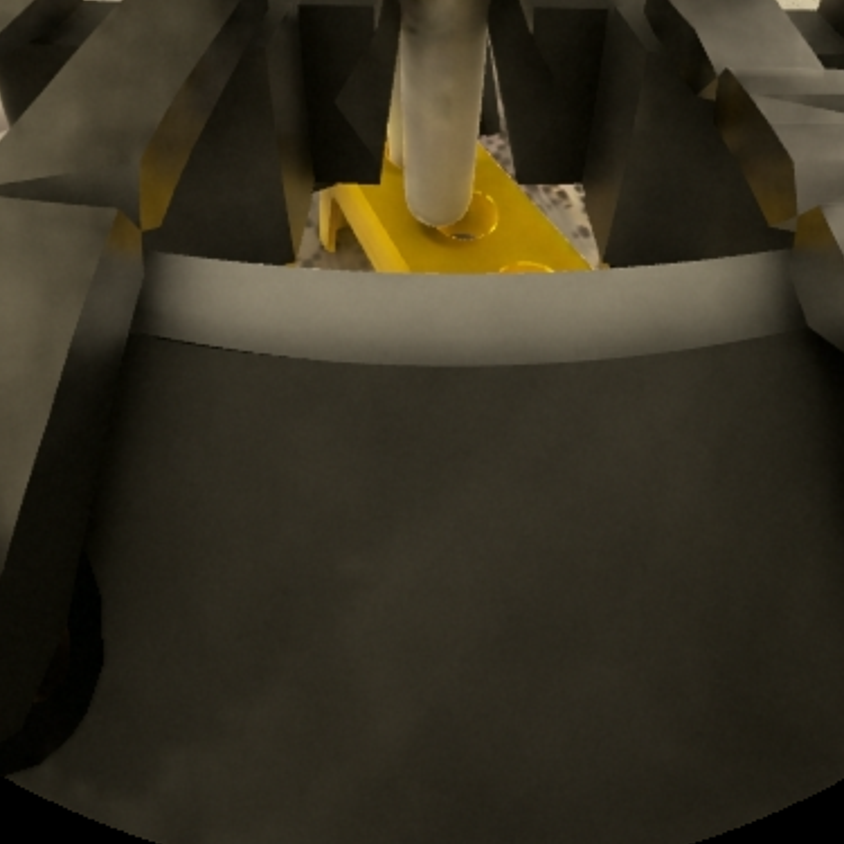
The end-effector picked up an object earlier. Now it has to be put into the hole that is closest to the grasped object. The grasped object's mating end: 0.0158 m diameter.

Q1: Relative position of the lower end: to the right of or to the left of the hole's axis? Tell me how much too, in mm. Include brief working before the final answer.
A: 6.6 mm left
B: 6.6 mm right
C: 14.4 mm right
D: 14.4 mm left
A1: Lower end at [438, 209], hole at [465, 213]
Gap along the axis ≈ 1.3 mm
Pushed straight in, it lands at [437, 212]
Its miss has a component of 27.1 px left
Scale that way ≈ 4.1 px/mm
Offset = 27.1 / 4.1 = 6.6 mm
Final answer: A

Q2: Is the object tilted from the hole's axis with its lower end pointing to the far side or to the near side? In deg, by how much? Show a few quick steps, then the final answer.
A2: If it were straight, the object would be seen about 42° from end-on
It's seen about 39° from end-on
Its top leans 42 - 39 = 3° to the near side, so its lower end points to the far side
Final answer: Far side, 3 degrees

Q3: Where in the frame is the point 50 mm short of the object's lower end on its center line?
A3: [443, 40]

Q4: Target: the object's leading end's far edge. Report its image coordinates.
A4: [439, 189]

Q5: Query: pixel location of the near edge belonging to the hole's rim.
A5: [464, 238]

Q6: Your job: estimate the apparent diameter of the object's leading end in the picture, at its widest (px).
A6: 55 px

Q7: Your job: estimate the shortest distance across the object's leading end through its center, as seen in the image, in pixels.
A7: 41 px
